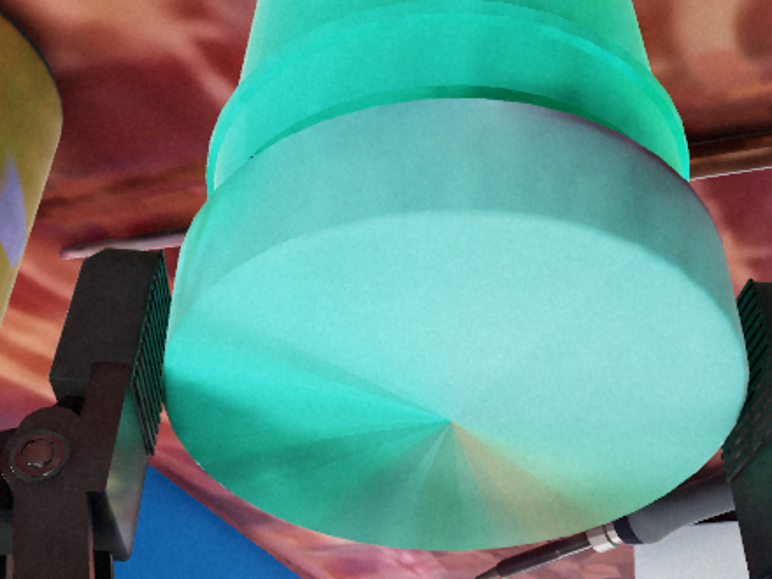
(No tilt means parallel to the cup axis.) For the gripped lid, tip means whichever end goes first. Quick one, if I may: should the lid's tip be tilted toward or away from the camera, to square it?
Toward
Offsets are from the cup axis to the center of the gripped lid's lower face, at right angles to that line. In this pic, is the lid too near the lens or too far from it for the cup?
Too near
